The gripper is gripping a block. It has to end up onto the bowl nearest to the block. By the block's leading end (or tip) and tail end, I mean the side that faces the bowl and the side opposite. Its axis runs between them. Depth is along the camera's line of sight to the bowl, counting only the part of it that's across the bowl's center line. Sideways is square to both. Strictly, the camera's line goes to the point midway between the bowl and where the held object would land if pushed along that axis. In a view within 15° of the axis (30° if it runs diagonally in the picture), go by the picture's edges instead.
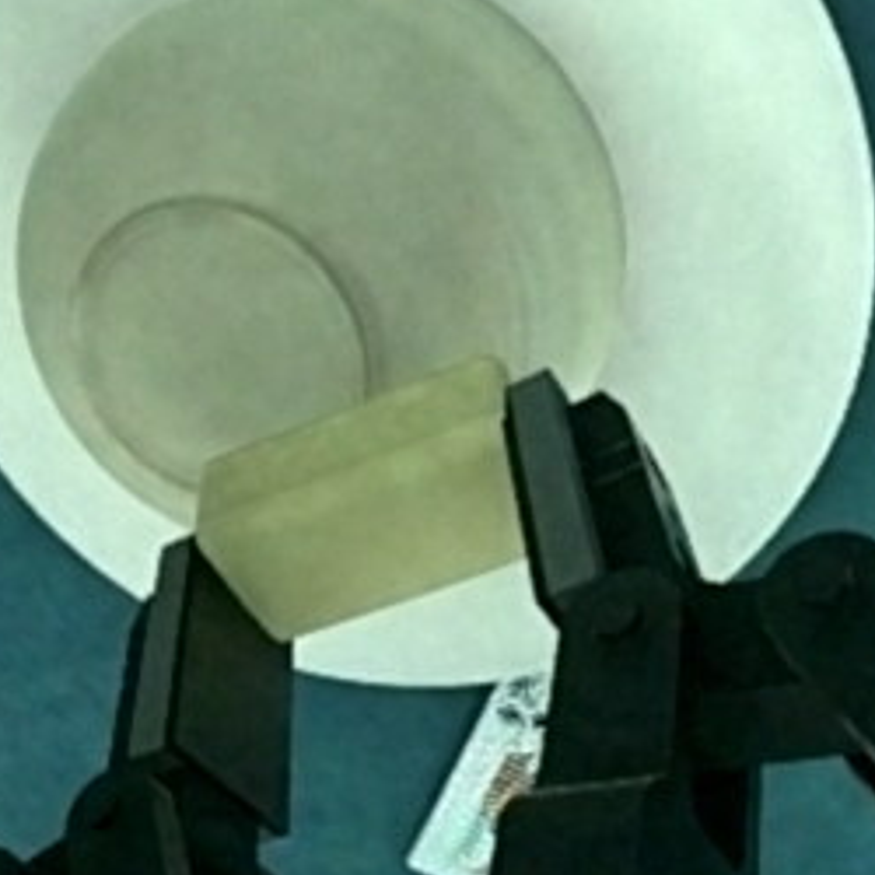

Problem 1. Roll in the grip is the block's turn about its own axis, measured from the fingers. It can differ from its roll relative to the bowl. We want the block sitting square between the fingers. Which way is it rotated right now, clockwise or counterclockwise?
Right now it's rotated clockwise, by 6°.
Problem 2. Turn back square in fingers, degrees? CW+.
-6°
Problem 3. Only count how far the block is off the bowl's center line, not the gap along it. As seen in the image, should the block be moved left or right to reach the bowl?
Left
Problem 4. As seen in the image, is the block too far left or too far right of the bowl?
Too far right
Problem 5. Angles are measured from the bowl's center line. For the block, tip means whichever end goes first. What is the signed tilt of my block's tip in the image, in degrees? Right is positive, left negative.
-24°
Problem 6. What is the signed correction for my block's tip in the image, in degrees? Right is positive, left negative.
24°
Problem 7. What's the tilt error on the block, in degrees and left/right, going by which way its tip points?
24° left
